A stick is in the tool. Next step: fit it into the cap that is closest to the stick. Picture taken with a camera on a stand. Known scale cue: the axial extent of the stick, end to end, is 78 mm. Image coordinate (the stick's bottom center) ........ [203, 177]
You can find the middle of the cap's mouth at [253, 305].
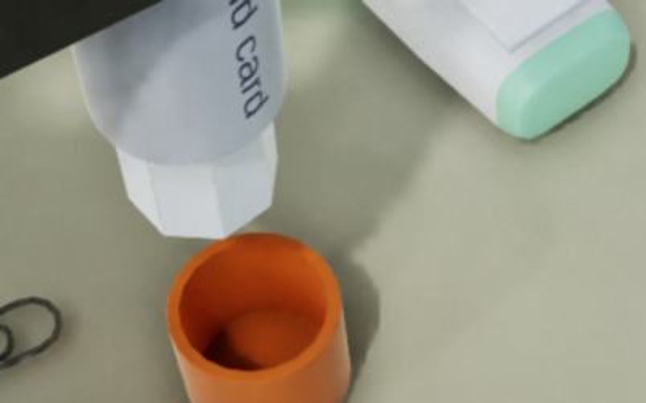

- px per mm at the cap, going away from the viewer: 7.0
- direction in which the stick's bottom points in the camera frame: [0.03, 0.47, 0.88]
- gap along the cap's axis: 2.5 cm
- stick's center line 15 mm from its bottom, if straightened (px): [182, 92]
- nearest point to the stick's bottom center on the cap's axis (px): [226, 186]
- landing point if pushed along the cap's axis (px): [232, 296]

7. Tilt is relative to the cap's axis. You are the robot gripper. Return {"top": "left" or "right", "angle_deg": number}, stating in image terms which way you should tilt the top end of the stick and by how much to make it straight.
{"top": "left", "angle_deg": 1.8}

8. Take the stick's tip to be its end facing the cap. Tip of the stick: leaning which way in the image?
Left

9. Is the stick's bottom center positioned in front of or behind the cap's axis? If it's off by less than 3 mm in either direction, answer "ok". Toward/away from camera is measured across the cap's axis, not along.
ok

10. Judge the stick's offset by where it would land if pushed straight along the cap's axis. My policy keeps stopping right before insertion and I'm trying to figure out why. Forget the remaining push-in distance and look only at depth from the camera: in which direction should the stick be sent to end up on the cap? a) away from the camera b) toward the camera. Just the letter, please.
b
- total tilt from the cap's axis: 2.0°
